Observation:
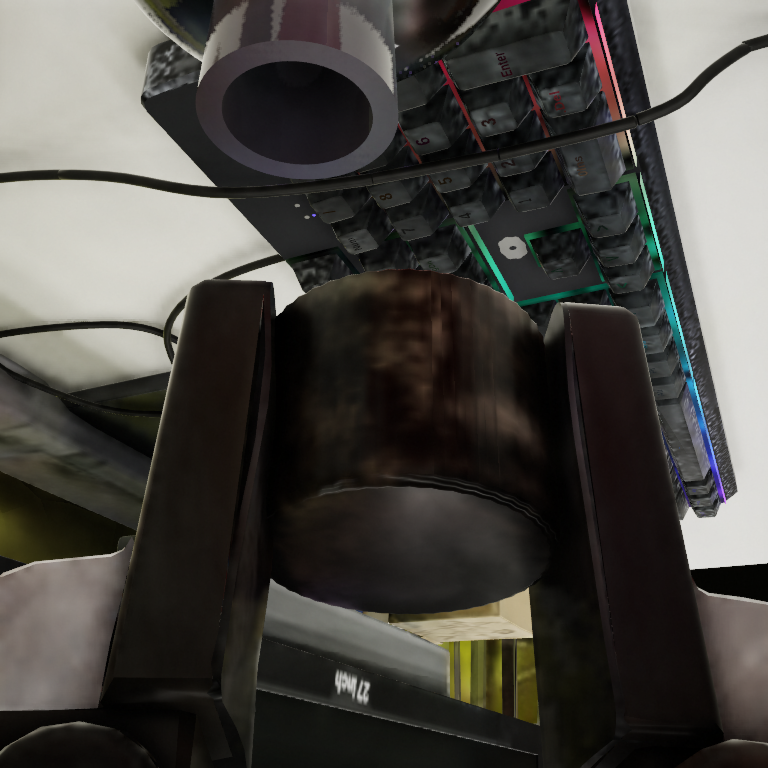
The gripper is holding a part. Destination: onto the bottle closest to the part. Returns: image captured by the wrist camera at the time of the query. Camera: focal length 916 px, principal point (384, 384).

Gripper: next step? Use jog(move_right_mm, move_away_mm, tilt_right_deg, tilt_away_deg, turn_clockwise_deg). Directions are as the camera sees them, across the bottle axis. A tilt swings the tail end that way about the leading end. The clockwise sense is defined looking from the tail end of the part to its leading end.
jog(-11.9, 1.2, 1, 10, 0)
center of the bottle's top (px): (297, 117)
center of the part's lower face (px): (403, 362)
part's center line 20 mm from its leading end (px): (401, 555)
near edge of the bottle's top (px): (294, 39)
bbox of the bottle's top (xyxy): [196, 40, 398, 179]
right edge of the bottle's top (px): (398, 122)
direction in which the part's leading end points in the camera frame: [0.02, -0.81, 0.59]
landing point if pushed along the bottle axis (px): (405, 115)
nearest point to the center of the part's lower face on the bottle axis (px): (279, 362)
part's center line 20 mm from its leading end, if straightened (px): (401, 569)
